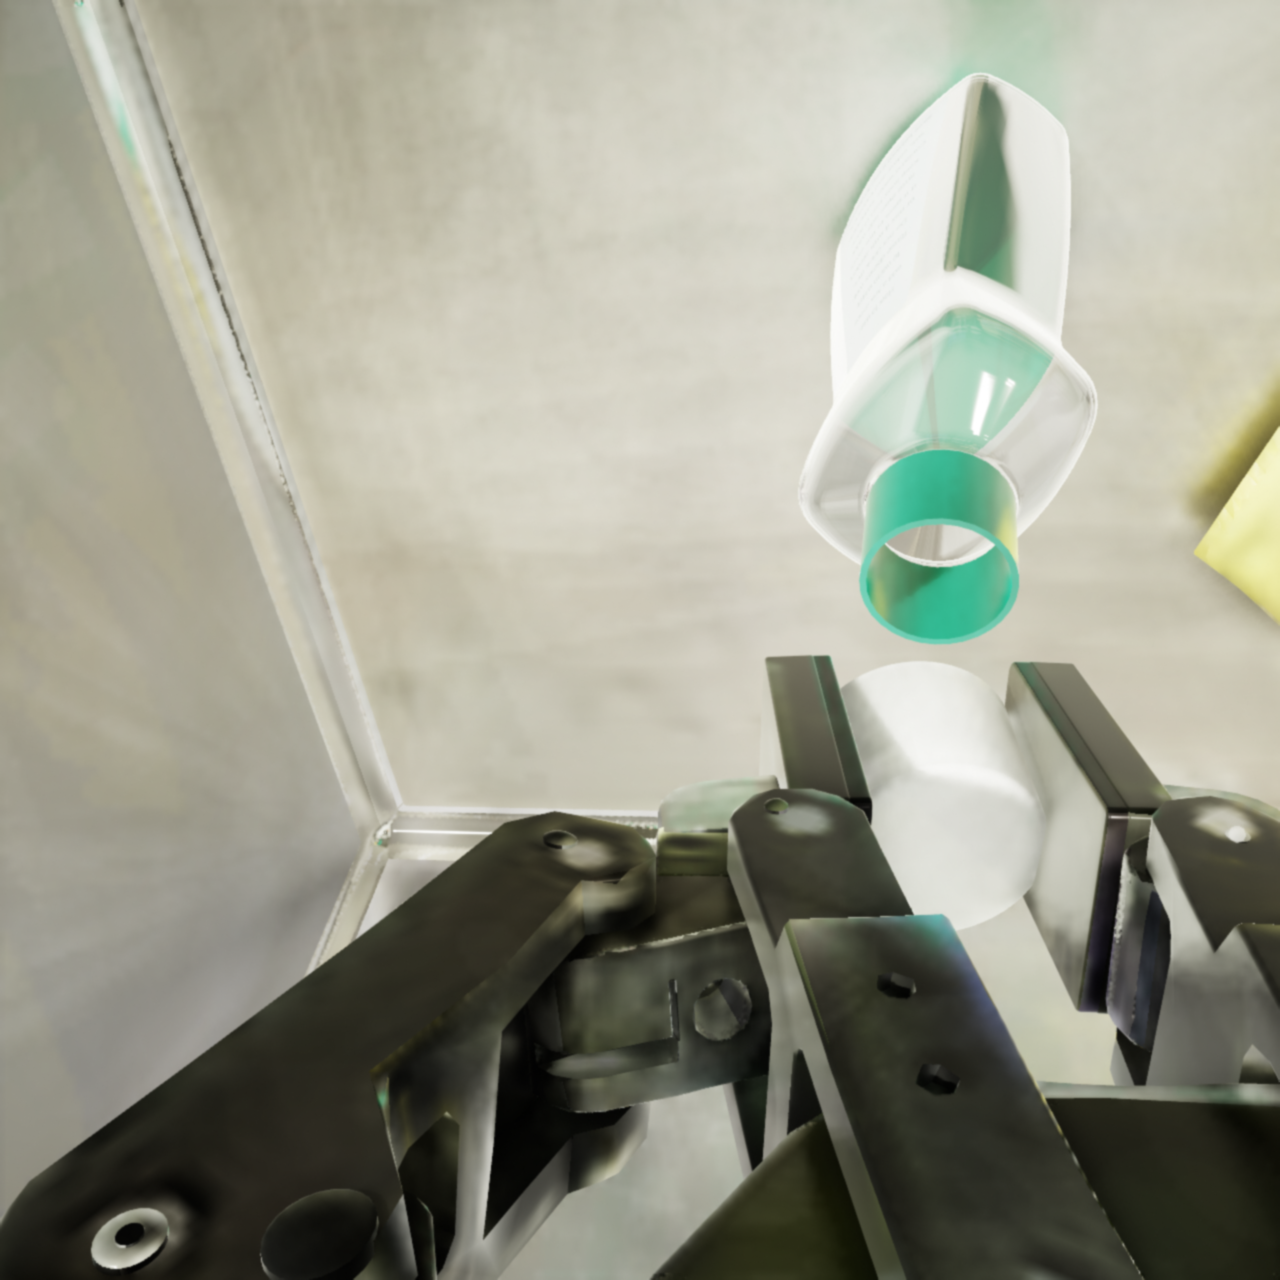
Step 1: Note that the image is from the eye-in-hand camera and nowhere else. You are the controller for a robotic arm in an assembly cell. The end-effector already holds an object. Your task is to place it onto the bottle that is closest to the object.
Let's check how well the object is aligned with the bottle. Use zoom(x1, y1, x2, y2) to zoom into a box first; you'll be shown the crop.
zoom(580, 440, 1140, 1000)
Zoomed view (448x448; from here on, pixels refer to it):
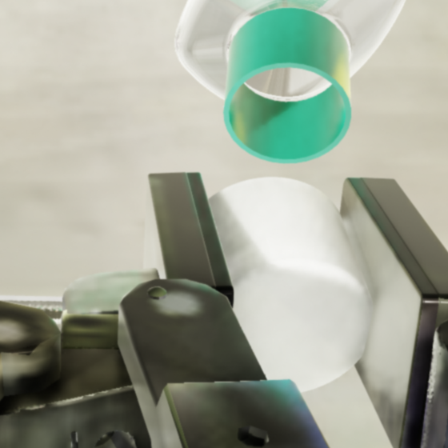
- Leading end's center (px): (262, 244)
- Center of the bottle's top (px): (286, 114)
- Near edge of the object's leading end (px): (263, 176)

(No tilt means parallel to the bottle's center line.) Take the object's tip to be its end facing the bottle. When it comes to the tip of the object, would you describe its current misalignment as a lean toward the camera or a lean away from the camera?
Away

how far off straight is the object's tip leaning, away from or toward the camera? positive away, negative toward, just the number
+6°

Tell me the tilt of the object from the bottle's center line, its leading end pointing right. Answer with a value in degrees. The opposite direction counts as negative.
-11

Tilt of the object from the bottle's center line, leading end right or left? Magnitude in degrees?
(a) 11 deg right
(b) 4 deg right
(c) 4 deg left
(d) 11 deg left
d
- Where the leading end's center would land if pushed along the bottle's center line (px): (268, 107)

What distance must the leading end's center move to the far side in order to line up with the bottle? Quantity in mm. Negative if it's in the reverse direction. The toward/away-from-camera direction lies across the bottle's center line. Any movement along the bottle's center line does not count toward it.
1.3

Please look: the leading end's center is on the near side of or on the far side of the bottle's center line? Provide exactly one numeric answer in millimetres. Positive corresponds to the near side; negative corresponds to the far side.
1.3
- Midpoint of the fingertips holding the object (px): (260, 251)
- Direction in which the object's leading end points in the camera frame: [-0.02, -0.54, 0.84]
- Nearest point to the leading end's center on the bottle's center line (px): (282, 251)
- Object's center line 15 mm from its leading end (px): (282, 314)
